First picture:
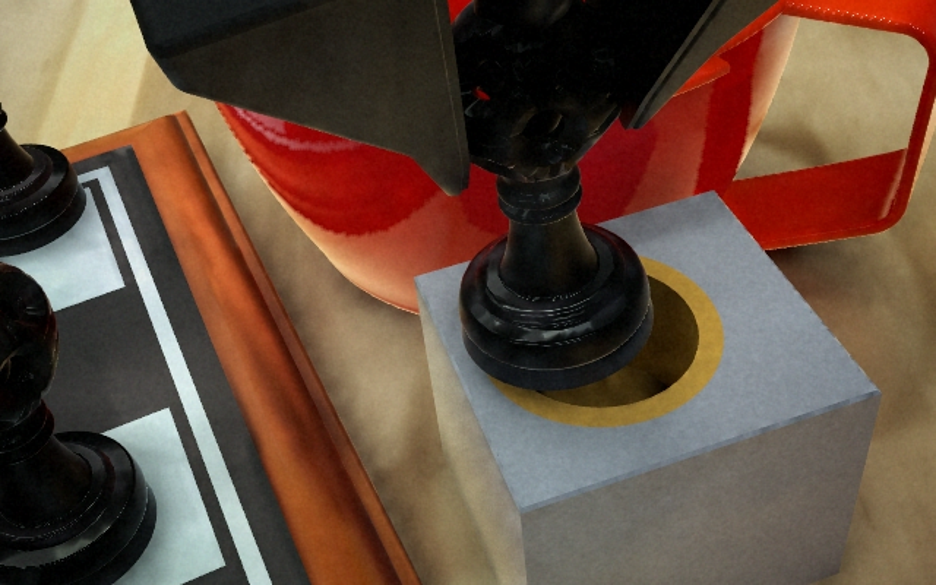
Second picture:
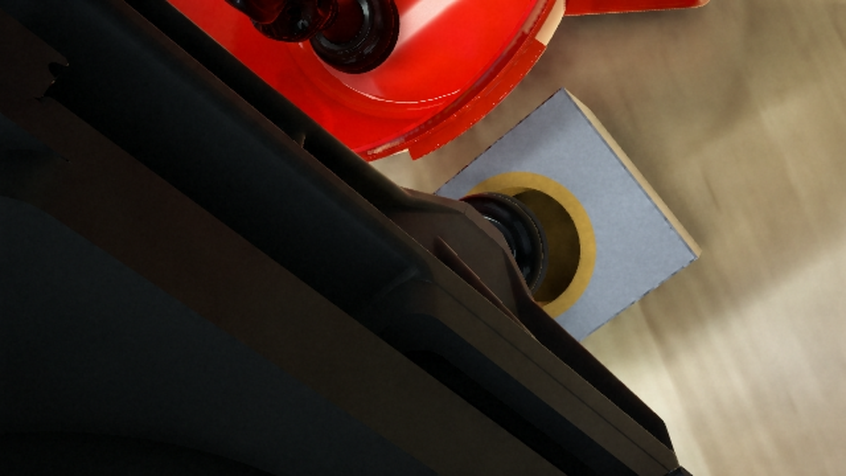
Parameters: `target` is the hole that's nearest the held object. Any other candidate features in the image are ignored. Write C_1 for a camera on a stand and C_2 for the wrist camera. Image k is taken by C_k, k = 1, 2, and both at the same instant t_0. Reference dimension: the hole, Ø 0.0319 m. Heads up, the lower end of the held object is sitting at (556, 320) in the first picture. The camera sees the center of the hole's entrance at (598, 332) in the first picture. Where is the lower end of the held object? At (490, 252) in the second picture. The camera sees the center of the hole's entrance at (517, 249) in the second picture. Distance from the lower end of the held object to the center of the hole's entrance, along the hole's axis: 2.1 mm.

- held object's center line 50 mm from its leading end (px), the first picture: (517, 55)
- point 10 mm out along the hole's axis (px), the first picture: (598, 287)
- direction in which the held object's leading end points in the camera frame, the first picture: [0.16, 0.72, 0.68]
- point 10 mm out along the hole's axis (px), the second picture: (508, 250)
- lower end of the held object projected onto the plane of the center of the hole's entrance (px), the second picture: (492, 252)
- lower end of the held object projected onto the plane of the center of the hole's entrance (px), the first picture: (557, 329)
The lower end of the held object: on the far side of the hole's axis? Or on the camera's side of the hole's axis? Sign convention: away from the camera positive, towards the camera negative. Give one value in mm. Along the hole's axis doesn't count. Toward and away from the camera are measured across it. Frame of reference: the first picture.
1.0
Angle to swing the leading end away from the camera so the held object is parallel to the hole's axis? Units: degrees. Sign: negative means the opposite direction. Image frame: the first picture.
0
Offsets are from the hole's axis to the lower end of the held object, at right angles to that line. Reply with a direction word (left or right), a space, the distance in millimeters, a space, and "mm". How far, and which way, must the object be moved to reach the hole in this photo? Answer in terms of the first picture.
right 6.7 mm
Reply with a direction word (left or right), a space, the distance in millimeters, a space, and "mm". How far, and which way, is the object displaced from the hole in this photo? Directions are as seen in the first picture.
left 6.7 mm
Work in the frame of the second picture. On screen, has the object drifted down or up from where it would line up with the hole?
Down
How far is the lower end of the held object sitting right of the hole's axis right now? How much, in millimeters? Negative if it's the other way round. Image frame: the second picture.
-6.7
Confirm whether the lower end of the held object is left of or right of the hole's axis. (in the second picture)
left
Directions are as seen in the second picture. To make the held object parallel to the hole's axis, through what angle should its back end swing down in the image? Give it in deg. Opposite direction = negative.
-1
